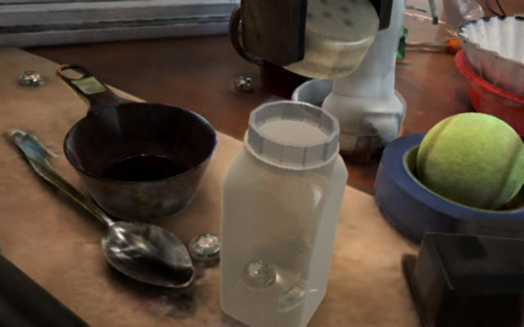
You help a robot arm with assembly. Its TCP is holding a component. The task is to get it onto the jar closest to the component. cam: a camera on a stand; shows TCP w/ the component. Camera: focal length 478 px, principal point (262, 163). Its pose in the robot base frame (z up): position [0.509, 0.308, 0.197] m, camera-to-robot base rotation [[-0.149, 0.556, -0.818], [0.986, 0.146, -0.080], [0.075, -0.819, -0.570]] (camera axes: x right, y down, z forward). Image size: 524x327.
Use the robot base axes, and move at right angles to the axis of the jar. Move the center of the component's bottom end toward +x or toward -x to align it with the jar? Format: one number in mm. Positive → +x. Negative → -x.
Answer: +1.7
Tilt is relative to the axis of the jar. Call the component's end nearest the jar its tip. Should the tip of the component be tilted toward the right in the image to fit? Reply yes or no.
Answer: yes
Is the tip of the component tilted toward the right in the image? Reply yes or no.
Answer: no
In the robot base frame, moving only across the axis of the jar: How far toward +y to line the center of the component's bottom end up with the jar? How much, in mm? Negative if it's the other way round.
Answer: -0.5
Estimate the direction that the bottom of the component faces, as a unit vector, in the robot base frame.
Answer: [-0.23, -0.23, -0.95]
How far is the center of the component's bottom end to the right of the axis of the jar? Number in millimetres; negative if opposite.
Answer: +0.6
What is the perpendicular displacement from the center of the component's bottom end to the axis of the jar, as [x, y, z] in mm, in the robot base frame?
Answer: [1.7, -0.5, 0.0]
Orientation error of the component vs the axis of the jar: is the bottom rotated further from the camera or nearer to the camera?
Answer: further
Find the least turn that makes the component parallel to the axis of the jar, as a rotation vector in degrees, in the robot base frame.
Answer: [13, -13, 0]
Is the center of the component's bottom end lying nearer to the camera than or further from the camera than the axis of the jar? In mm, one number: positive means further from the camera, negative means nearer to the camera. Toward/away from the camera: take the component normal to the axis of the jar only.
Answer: +1.7
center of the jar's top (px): (294, 121)
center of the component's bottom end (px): (306, 40)
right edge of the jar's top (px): (340, 127)
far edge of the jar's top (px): (297, 100)
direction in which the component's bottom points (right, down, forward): [-0.26, 0.61, 0.74]
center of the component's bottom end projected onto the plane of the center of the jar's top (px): (296, 119)
